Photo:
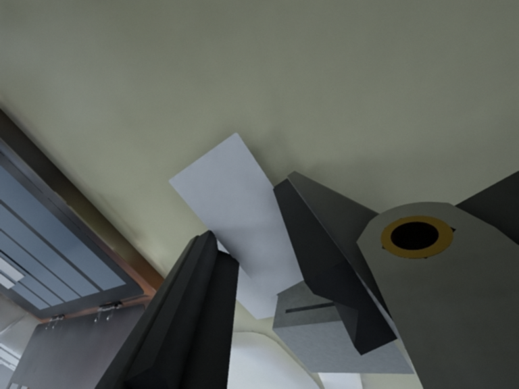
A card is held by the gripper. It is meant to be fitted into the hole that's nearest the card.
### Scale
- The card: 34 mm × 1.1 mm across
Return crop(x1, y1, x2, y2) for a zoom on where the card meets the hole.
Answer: crop(120, 70, 400, 350)
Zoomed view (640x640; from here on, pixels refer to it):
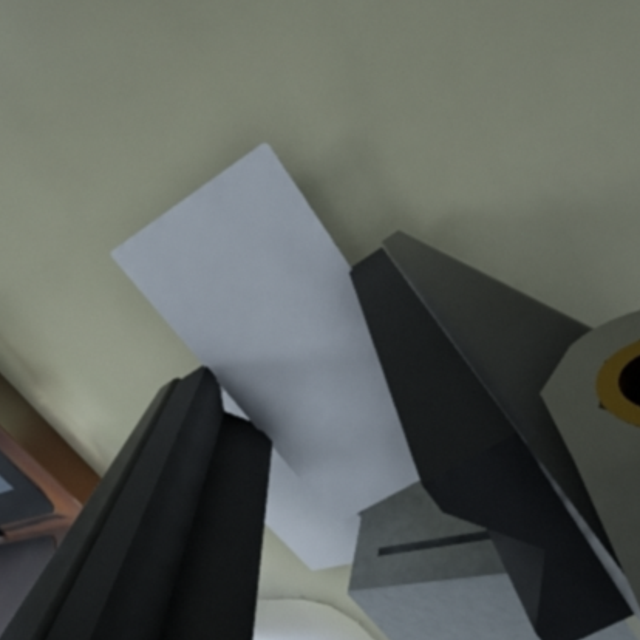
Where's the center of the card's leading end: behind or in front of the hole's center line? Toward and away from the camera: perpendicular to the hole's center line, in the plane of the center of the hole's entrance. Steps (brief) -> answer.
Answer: Leading end at [403, 486], hole at [445, 541]
Gap along the axis ≈ 16.1 mm
Pushed straight in, it lands at [439, 533]
Its miss has a component of 9.7 px away from the viewer
Scale that way ≈ 3.87 px/mm
Offset = 9.7 / 3.87 = 2.5 mm
Final answer: behind
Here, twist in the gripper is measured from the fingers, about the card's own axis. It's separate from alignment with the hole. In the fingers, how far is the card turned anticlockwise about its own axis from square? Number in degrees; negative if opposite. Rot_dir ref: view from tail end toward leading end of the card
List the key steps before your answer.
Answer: Across its leading end, its midline runs from [337, 521] to [472, 449]
Square in the fingers, that would run from [337, 522] to [472, 449]
So it's rolled about 1° clockwise
Final answer: -1
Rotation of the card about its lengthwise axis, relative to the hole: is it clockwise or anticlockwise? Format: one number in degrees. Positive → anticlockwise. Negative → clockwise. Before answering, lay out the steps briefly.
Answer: Across its leading end, its midline runs from [337, 521] to [472, 449]
Matched to the hole, that would run from [339, 500] to [478, 470]
So it's rolled about 19° anticlockwise
Final answer: 19
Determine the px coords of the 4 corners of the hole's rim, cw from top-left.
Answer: [378, 547], [523, 524], [525, 534], [377, 556]
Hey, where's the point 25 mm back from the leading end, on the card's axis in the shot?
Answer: [340, 404]
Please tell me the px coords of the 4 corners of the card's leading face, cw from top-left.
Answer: [337, 519], [471, 447], [473, 451], [337, 523]
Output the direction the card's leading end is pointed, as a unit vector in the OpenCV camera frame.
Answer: [0.55, 0.79, 0.27]
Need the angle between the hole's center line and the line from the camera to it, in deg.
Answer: 42
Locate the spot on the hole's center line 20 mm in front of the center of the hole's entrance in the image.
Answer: [398, 481]
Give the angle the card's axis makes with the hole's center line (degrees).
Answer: 1
